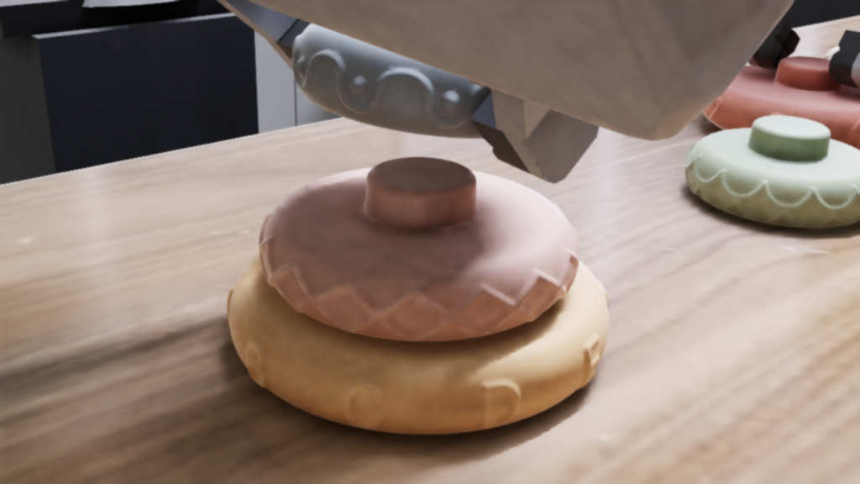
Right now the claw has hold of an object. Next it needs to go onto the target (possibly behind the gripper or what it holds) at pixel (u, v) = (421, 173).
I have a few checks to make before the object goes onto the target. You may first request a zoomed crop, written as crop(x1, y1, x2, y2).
crop(290, 0, 610, 320)
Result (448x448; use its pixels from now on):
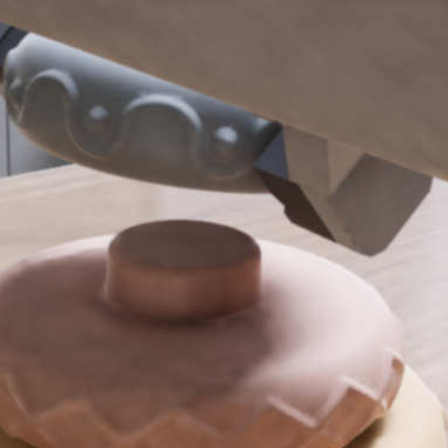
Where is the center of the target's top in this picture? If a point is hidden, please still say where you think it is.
(184, 242)
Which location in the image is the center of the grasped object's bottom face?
(184, 152)
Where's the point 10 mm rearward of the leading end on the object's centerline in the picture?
(192, 92)
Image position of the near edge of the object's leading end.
(184, 193)
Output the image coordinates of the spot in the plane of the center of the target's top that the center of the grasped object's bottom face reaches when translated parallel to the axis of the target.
(181, 234)
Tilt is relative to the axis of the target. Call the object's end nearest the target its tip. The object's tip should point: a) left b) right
b
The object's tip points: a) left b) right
a
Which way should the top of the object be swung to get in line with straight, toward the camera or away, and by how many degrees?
Toward the camera, 4°
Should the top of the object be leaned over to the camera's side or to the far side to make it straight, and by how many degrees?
To the camera's side, 4 degrees.
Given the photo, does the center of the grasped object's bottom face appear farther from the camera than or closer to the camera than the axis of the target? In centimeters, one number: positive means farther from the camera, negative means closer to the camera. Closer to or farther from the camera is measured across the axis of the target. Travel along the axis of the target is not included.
0.37
